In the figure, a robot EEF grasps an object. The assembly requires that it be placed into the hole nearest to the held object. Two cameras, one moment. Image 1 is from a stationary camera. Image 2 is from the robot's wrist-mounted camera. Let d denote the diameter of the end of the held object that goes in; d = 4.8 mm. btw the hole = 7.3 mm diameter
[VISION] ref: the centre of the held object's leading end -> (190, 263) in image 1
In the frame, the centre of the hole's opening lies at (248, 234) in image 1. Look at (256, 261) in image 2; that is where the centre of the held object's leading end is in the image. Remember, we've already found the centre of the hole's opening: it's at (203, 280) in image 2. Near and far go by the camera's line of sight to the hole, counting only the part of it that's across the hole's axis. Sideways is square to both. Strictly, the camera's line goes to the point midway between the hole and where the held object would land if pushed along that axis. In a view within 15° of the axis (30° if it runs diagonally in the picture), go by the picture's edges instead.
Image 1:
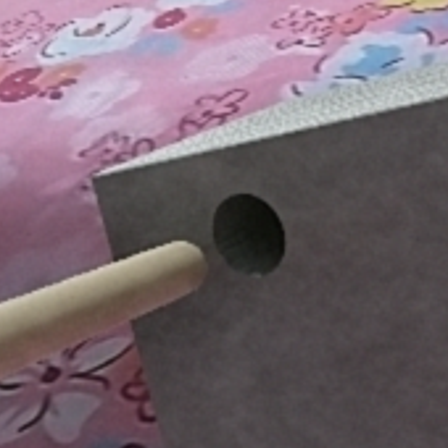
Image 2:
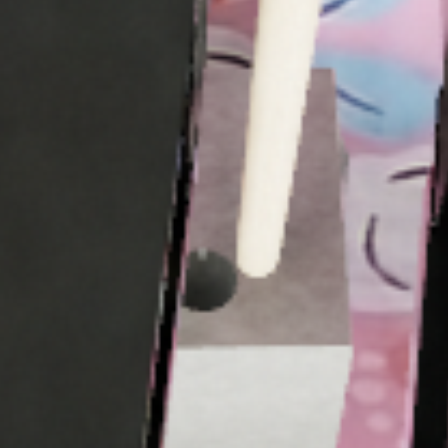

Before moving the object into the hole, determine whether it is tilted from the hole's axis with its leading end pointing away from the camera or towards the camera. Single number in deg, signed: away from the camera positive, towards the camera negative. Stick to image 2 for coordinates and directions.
4
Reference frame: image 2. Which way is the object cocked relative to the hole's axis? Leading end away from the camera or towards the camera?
Away
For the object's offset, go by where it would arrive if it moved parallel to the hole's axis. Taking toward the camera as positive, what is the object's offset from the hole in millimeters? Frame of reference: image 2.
-1.9 mm
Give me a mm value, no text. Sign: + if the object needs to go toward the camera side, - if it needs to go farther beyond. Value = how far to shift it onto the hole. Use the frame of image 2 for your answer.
1.9
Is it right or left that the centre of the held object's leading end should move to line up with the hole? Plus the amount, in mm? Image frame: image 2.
Left, 5.5 mm
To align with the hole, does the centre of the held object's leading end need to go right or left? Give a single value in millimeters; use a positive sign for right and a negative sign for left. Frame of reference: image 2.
-5.5
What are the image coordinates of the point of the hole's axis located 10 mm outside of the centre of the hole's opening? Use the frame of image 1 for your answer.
(189, 267)
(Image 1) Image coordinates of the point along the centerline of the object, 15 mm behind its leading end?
(89, 304)
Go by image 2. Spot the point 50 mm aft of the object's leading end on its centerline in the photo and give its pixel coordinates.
(284, 43)
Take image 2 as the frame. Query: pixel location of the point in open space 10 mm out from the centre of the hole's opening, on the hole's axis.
(206, 236)
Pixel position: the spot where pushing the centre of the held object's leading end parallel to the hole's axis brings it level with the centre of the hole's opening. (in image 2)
(256, 268)
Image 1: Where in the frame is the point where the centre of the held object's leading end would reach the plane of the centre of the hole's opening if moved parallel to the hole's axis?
(199, 258)
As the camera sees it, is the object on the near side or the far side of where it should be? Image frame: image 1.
the far side
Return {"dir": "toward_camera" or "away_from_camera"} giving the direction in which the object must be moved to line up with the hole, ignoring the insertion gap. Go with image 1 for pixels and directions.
{"dir": "toward_camera"}
